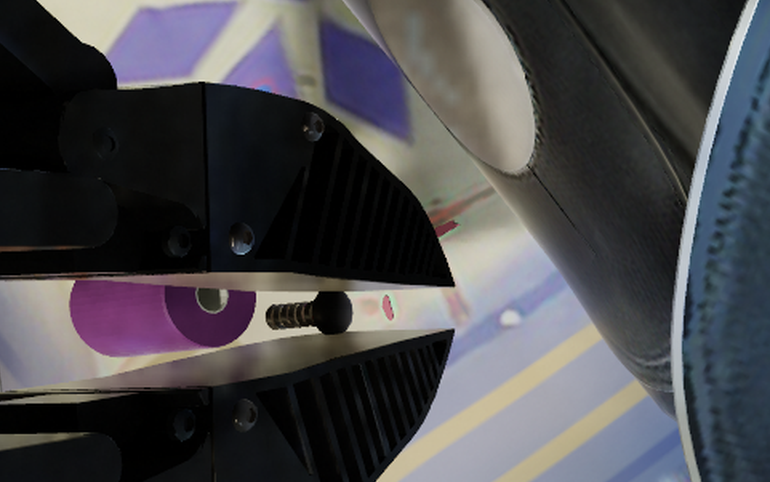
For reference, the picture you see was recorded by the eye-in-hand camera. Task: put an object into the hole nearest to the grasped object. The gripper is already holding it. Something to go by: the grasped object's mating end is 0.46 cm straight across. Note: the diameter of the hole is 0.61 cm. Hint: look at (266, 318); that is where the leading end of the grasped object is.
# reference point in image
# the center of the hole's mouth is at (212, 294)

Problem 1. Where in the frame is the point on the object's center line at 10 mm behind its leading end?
(313, 313)
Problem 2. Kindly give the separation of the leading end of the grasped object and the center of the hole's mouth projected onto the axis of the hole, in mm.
12.3
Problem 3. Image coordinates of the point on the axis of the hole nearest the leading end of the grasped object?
(264, 288)
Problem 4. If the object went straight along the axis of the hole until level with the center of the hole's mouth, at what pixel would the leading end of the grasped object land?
(214, 324)
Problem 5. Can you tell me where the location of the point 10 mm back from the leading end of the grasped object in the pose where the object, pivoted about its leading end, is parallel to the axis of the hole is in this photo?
(310, 312)
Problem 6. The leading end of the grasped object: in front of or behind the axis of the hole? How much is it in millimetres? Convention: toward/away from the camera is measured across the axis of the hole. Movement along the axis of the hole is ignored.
0.4 mm in front
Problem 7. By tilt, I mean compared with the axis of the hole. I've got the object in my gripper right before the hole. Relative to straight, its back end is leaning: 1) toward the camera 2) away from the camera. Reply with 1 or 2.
2
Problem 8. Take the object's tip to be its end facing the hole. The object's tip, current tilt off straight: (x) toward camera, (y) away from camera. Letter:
x
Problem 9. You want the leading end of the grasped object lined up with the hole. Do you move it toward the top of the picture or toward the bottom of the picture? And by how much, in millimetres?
5.3 mm up
